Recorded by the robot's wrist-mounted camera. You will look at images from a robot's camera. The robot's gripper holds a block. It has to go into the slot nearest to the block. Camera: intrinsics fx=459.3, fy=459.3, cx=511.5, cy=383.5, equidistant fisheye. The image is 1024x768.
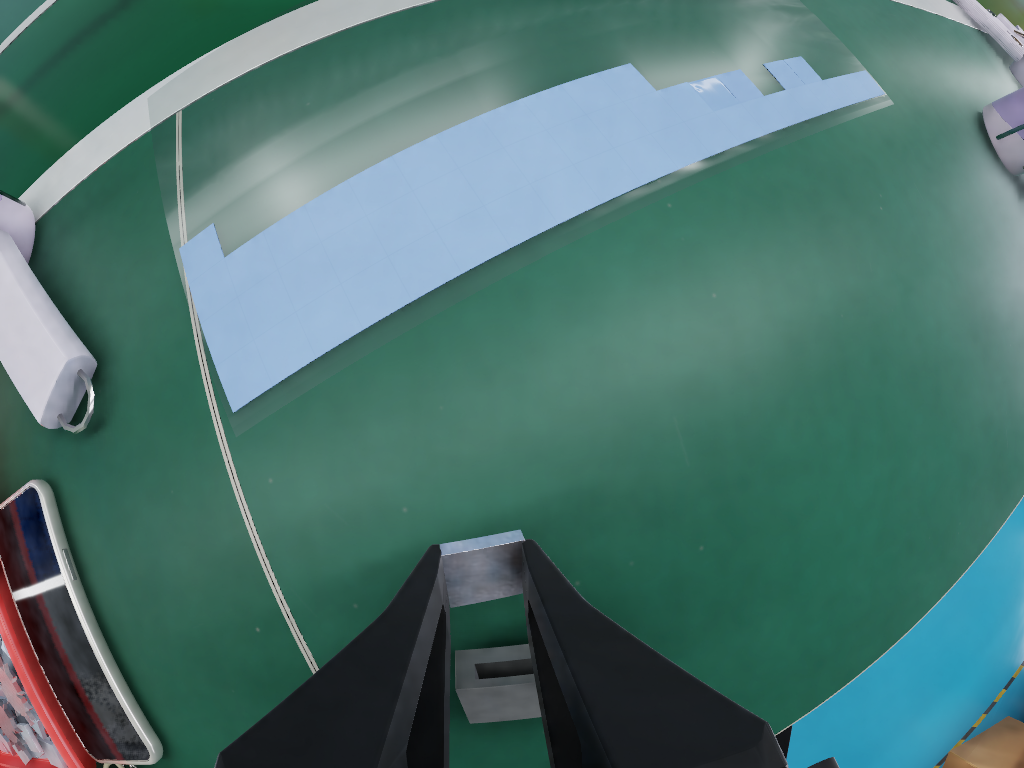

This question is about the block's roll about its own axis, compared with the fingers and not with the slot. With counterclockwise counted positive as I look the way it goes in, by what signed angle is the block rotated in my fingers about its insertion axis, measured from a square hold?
10.5°
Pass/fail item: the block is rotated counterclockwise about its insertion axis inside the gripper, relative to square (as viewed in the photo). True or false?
True
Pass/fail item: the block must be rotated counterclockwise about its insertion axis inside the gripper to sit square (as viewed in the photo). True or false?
False
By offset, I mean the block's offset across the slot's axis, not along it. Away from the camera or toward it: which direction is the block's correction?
Toward the camera.
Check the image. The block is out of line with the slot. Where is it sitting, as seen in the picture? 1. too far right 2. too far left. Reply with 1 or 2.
2
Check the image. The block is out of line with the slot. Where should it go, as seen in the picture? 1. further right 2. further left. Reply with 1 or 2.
1
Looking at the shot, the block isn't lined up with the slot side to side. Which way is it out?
Left
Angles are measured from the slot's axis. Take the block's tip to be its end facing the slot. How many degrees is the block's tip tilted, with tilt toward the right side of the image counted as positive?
-3.6°
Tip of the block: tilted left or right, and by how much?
Left by 3.6°
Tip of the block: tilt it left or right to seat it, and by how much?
Right by 3.6°
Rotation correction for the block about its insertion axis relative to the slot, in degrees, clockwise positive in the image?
+10.6
